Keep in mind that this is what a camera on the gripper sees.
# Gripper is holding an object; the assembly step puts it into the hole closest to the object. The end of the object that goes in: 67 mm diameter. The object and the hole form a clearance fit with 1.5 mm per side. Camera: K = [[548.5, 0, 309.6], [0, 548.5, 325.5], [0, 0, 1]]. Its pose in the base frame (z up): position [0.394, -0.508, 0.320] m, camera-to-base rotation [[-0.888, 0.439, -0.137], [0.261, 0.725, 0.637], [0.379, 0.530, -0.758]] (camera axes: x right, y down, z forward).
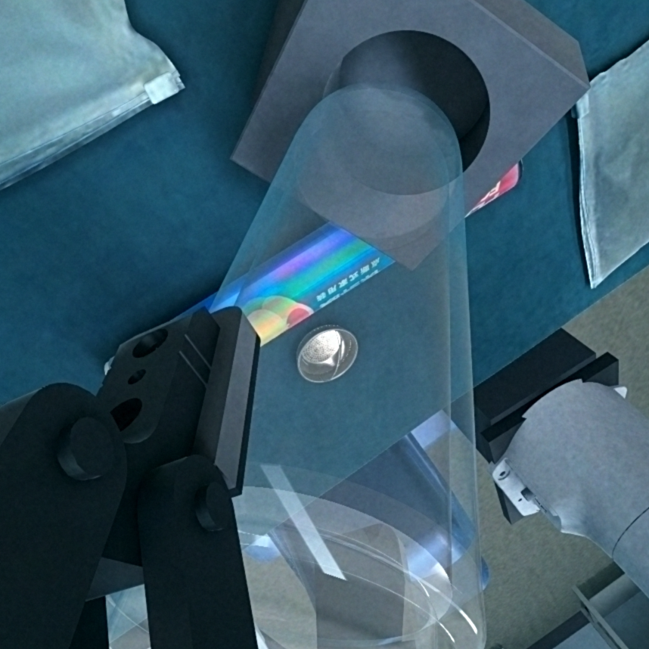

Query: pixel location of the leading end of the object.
[374, 166]

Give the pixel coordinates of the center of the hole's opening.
[402, 121]

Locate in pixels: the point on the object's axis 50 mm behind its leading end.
[360, 234]

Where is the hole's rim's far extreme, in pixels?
[379, 191]

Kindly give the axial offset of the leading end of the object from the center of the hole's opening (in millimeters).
26 mm

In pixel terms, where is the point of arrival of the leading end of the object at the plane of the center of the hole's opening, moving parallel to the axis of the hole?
[384, 137]

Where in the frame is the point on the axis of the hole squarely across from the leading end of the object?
[393, 150]

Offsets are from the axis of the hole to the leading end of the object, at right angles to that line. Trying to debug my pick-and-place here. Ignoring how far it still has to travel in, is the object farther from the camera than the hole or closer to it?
Farther

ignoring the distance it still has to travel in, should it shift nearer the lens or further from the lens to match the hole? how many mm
nearer the lens, 9 mm

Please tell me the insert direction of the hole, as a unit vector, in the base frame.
[-0.61, 0.00, -0.79]

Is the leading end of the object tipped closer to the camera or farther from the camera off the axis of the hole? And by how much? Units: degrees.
farther, 4 deg

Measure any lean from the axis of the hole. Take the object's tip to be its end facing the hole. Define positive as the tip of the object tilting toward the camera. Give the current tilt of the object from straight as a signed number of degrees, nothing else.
-4

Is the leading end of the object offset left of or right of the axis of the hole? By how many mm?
left, 5 mm

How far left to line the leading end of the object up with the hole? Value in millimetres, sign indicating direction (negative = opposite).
-5
